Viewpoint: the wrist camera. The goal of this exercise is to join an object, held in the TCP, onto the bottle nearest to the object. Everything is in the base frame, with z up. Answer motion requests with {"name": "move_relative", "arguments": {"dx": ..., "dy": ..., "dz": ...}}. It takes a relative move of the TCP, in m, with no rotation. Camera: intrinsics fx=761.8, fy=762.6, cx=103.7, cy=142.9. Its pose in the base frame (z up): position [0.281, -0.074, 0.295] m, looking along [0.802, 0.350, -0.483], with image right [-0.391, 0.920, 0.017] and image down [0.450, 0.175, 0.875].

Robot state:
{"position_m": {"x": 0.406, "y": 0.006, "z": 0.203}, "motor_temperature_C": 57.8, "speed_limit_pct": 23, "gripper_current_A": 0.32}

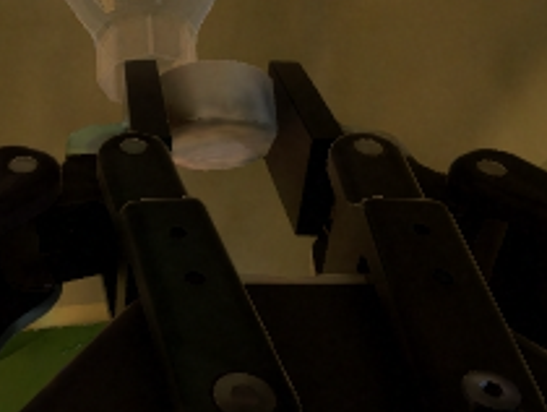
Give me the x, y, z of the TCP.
{"x": 0.406, "y": 0.006, "z": 0.203}

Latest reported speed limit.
23%

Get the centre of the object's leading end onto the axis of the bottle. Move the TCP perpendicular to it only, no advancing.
{"name": "move_relative", "arguments": {"dx": 0.007, "dy": -0.012, "dz": 0.000}}
